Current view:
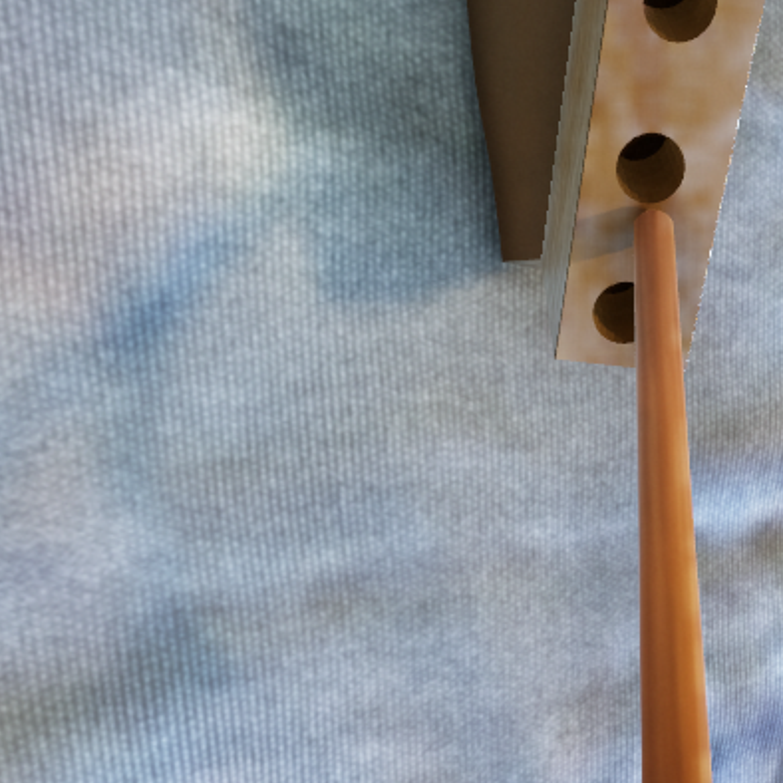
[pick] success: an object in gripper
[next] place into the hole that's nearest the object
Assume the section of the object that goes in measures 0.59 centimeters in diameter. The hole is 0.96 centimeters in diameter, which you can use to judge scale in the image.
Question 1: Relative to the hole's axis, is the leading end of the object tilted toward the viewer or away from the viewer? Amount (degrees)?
Toward, 13°

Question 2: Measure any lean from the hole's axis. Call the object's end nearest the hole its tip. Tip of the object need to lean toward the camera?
No

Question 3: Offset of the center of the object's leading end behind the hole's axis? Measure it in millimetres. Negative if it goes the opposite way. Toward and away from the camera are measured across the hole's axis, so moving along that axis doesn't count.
6.9

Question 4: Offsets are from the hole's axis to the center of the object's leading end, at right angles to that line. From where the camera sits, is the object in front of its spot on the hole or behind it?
behind

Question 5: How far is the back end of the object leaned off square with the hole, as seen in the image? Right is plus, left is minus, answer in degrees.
-9°

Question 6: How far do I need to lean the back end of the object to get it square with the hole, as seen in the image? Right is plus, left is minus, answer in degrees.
9°
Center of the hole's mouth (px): [650, 168]
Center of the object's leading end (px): [653, 222]
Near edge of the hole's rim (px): [639, 134]

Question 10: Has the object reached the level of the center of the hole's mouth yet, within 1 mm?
Yes
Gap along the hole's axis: 0.7 mm
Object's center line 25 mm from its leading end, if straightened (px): [676, 293]
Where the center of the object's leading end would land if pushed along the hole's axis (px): [652, 220]
